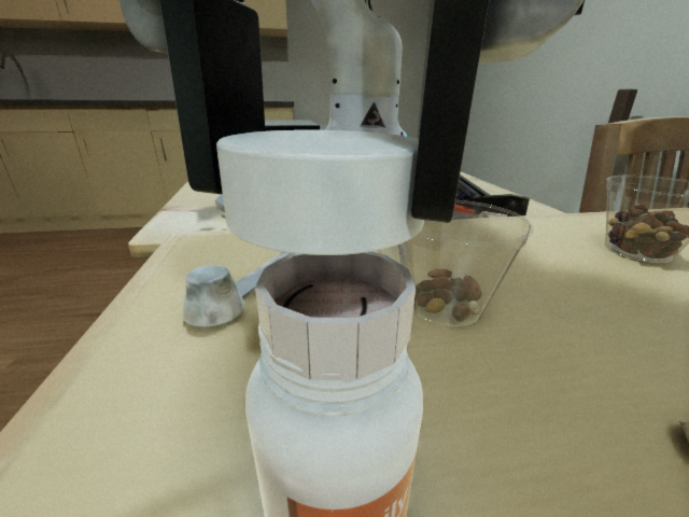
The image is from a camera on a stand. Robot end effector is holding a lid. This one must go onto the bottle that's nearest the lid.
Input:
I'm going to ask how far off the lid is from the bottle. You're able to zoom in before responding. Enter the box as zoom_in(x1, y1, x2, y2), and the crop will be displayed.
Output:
zoom_in(130, 80, 500, 450)
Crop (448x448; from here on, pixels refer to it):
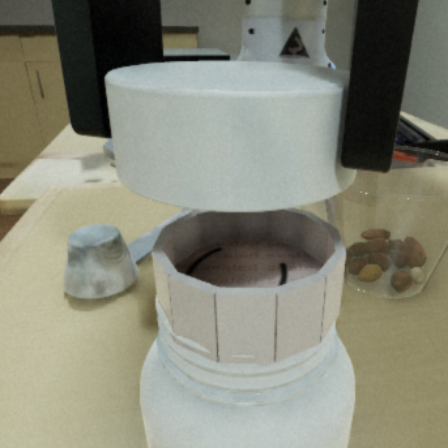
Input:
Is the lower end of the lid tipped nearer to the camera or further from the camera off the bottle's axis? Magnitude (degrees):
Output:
further, 1°
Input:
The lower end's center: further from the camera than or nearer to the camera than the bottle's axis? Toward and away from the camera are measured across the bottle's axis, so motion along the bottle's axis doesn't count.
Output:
further
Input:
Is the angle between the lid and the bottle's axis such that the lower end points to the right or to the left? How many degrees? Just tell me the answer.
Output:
left, 1°
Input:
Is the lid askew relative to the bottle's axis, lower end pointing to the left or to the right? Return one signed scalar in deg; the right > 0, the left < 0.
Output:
-1
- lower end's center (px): [238, 164]
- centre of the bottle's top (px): [249, 238]
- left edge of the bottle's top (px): [153, 240]
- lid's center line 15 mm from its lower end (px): [238, 82]
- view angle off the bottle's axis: 62°
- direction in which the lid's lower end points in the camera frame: [-0.02, 0.90, 0.43]
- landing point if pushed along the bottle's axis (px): [239, 232]
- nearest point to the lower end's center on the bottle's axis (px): [249, 168]
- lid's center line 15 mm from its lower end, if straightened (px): [236, 82]
